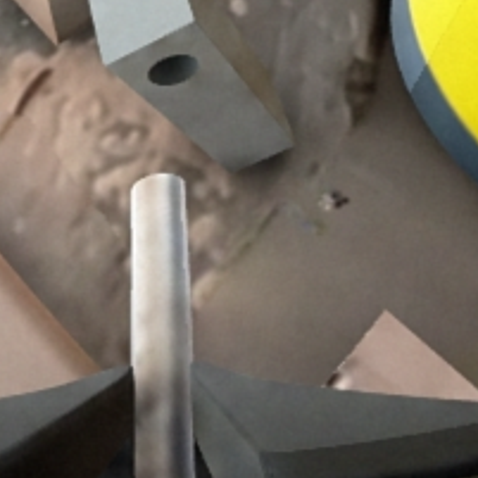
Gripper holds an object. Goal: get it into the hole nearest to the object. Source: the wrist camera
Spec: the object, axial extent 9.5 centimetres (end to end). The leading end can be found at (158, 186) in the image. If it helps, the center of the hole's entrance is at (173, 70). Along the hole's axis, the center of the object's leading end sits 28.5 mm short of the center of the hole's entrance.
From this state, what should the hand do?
Tilt the object's rear end 8.5° to the right and 12.9° further from the camera, pivoting on its leading end. Move the object 9.4 mm to the right and 3.6 mm further from the camera. Then push it straight in.
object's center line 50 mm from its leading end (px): (166, 429)
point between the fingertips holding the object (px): (163, 399)
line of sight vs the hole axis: 56.0°
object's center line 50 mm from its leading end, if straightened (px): (216, 433)
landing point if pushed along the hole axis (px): (130, 72)
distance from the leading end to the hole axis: 10.1 mm
